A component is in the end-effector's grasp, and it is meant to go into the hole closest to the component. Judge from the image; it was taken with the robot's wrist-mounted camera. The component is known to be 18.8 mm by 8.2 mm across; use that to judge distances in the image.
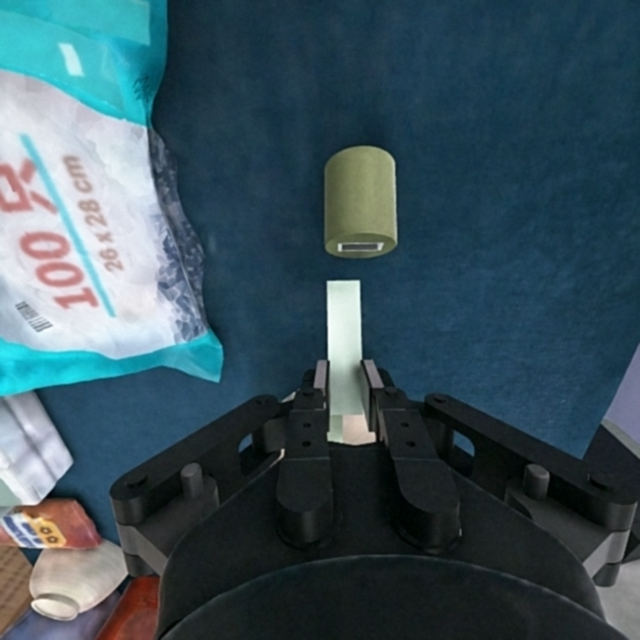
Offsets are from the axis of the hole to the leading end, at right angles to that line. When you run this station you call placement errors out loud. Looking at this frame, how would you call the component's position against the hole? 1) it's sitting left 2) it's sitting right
1
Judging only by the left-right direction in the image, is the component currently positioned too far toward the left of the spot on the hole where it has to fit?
Yes
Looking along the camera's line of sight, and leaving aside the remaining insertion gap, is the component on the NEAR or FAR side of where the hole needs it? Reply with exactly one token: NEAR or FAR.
FAR
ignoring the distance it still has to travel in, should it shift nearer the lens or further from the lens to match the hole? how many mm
nearer the lens, 13.6 mm
